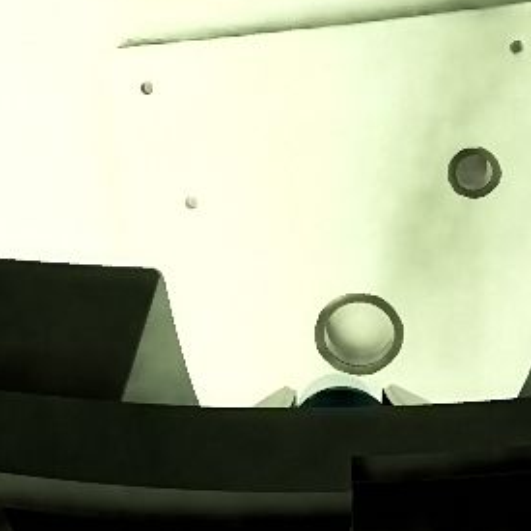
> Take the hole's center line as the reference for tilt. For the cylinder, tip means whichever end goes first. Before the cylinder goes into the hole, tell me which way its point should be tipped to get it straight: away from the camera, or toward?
Toward
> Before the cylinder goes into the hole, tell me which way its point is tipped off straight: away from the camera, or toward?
Away
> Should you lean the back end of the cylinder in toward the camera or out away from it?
away
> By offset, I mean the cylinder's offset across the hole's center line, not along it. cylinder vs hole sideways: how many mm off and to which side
3.6 mm, left
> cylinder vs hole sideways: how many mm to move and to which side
3.6 mm, right
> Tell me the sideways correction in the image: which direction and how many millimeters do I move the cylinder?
Right, 3.6 mm
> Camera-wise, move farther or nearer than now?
Nearer
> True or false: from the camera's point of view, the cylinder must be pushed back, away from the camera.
False
